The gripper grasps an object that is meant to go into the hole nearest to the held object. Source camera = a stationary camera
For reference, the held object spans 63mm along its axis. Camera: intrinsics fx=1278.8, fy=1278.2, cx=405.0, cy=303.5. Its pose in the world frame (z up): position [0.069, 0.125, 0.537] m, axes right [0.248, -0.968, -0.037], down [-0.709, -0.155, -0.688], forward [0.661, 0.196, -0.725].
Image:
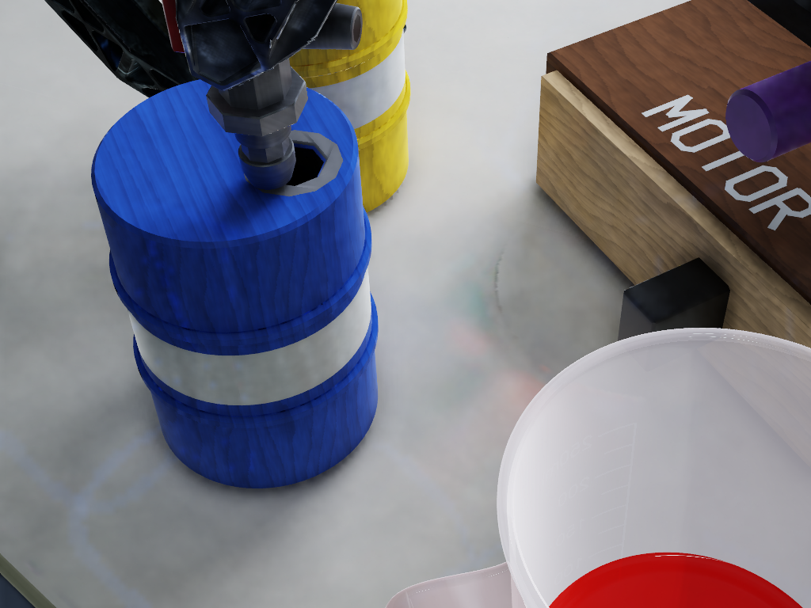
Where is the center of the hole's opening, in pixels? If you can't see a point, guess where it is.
(292, 162)

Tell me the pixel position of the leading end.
(270, 176)

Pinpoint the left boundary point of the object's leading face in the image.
(247, 179)

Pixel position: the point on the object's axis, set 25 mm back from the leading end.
(255, 83)

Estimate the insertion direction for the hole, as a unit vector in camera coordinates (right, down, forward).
[0.04, 0.69, 0.72]

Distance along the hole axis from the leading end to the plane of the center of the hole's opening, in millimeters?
1.0 mm

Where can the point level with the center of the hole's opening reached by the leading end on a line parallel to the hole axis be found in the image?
(271, 179)

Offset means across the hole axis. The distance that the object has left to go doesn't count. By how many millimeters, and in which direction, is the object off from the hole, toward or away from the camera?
4.9 mm toward the camera

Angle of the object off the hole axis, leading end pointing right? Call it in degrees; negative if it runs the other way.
1

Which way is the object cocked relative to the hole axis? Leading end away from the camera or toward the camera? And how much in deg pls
0 degrees

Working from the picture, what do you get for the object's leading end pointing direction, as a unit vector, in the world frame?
[0.01, -0.01, -1.00]

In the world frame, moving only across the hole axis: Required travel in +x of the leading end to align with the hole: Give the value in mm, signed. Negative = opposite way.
6.5

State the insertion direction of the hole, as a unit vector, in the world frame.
[0.00, 0.00, -1.00]
